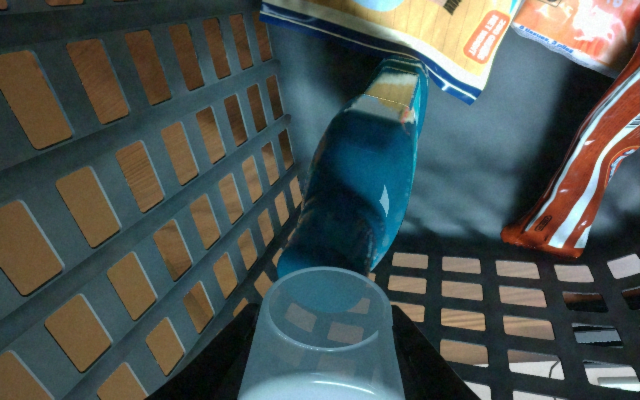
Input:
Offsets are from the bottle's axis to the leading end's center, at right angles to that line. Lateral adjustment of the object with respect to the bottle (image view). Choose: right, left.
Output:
Left
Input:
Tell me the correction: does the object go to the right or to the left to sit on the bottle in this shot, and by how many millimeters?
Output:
To the left, 5 millimeters
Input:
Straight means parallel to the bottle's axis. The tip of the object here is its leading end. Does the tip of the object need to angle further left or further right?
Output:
Further right
